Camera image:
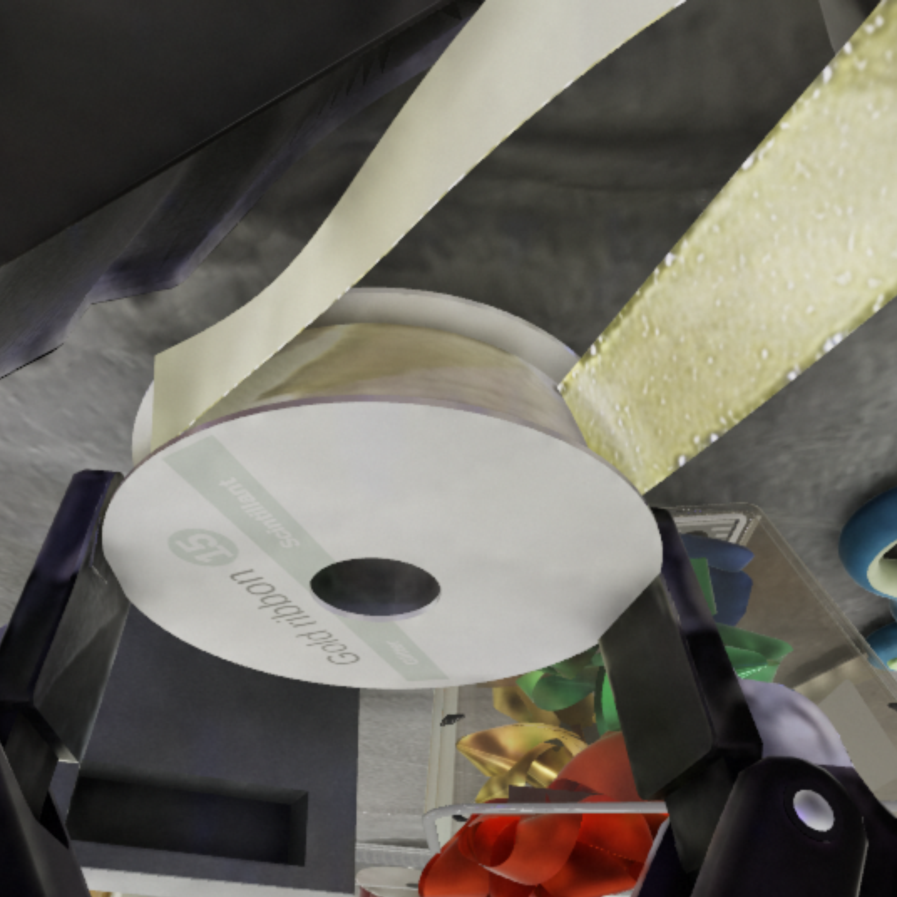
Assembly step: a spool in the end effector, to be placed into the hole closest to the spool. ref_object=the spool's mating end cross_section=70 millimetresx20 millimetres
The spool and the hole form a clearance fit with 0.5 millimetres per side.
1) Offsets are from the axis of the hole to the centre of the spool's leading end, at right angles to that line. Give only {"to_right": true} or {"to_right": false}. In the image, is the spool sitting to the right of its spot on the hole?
{"to_right": true}
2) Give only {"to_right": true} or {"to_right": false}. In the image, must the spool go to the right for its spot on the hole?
{"to_right": false}
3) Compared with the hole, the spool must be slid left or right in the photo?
Left
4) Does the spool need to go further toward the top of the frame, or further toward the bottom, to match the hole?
Further toward the bottom
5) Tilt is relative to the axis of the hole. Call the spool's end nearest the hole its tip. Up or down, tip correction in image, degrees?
Down 2°
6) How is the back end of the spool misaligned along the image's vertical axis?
Tilted down
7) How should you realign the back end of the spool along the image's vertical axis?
Tilt it up
